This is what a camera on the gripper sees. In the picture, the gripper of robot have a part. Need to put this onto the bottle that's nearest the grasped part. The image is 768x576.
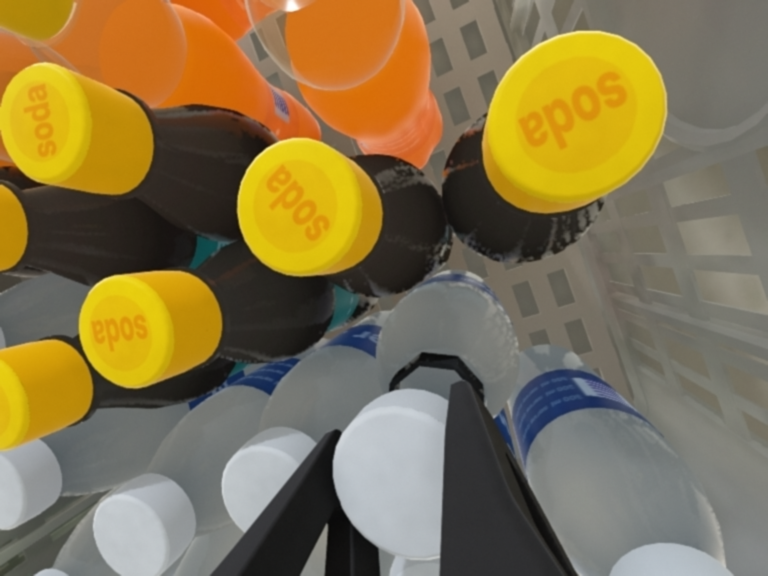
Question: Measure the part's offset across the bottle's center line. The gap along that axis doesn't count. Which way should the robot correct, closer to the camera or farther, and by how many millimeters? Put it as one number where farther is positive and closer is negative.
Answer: -6.3 mm
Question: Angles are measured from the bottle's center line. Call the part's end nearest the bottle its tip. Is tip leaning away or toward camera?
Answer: away
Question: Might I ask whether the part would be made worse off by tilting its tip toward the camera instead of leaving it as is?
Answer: No
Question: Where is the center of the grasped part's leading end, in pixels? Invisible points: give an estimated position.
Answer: (416,455)
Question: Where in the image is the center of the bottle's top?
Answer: (434,408)
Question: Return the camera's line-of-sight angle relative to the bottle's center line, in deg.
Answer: 25°
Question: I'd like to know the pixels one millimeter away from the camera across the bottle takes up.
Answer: 3.8
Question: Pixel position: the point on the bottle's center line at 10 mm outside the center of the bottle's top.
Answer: (430,427)
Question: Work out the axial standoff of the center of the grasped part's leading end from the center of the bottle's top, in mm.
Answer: 11.7 mm
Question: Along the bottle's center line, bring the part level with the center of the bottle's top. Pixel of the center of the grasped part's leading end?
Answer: (422,429)
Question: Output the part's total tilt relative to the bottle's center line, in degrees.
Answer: 7°
